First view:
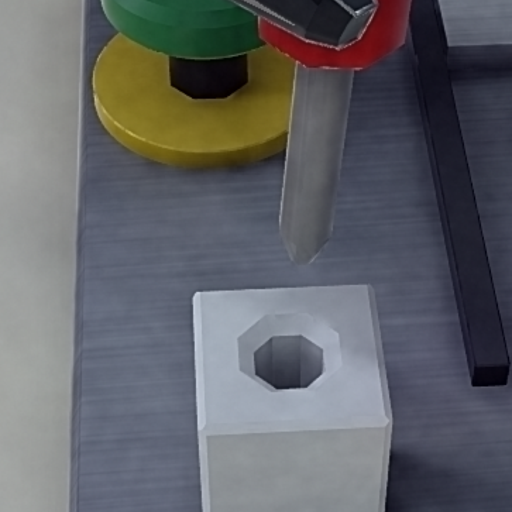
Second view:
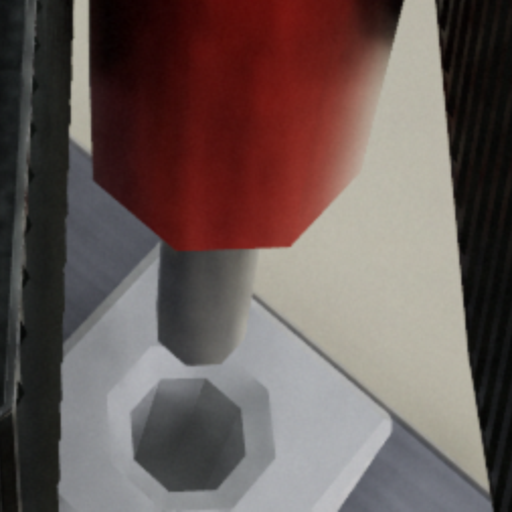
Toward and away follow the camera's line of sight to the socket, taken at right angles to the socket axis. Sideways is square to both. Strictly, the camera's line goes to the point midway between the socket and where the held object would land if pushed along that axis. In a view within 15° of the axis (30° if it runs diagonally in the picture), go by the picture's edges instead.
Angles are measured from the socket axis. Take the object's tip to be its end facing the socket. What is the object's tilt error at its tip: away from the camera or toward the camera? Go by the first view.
The tip is off by 2° toward the camera.
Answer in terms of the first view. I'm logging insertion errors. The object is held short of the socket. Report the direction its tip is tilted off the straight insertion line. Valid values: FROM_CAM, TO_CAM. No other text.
TO_CAM
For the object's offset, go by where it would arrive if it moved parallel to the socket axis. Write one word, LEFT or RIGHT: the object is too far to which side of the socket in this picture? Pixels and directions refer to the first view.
RIGHT
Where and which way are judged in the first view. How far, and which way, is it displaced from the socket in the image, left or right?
1 mm right
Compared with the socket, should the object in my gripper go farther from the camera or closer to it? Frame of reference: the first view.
It should go closer to the camera.
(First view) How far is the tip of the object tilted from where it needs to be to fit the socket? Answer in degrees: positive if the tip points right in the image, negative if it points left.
-4°
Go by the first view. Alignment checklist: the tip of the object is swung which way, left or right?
left
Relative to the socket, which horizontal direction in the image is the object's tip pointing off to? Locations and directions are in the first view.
Left
